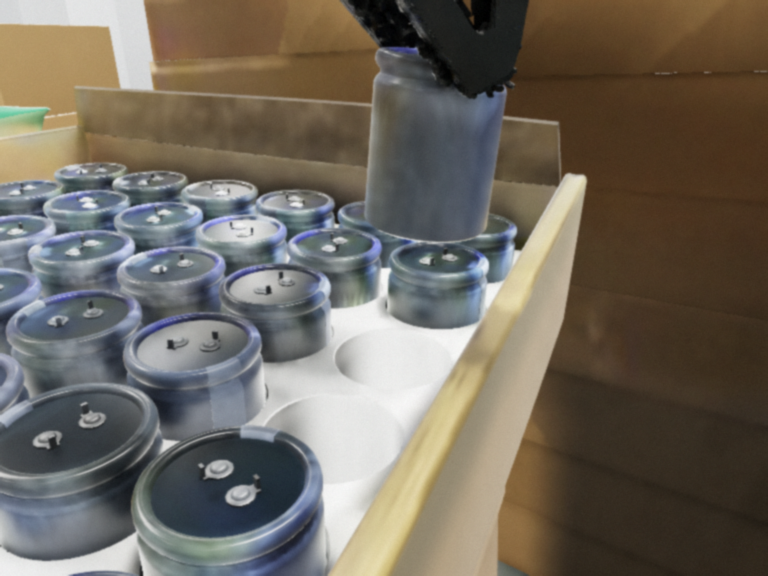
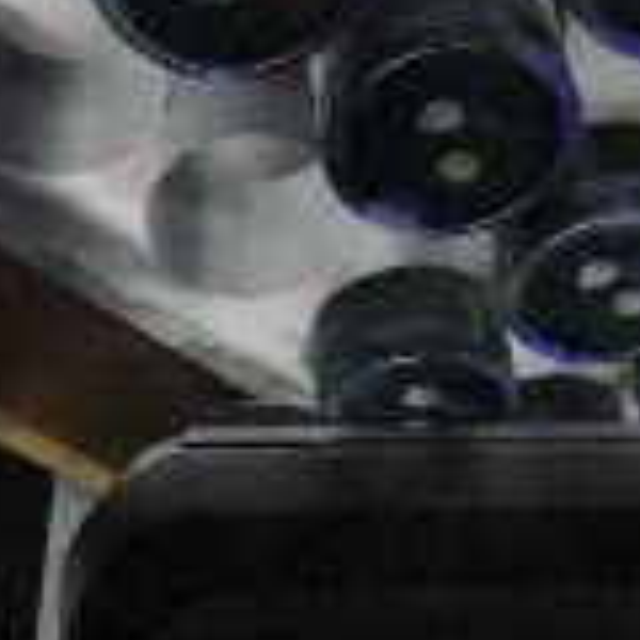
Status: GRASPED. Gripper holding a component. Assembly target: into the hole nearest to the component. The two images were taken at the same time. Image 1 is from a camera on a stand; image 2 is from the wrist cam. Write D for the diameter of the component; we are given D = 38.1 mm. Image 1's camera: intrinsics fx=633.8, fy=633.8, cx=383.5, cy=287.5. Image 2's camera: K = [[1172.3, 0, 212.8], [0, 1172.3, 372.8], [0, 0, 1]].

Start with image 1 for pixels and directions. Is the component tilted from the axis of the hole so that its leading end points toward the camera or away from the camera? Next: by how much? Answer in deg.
toward, 1°

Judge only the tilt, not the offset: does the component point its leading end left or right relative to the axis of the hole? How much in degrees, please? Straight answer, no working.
left, 4°

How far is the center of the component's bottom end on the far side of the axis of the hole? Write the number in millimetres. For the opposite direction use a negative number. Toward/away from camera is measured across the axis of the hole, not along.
4.3
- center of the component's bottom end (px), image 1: [424, 222]
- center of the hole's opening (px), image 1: [392, 356]
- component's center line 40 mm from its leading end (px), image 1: [439, 90]
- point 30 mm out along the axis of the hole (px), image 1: [395, 274]
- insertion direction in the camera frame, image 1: [-0.02, 0.91, 0.42]
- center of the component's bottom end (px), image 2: [260, 466]
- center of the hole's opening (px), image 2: [253, 224]
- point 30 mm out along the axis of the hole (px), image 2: [256, 350]
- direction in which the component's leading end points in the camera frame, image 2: [0.01, -0.80, 0.60]
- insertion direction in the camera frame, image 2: [0.00, -0.76, 0.64]
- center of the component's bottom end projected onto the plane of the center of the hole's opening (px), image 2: [255, 263]
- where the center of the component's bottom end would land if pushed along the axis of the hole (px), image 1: [418, 350]
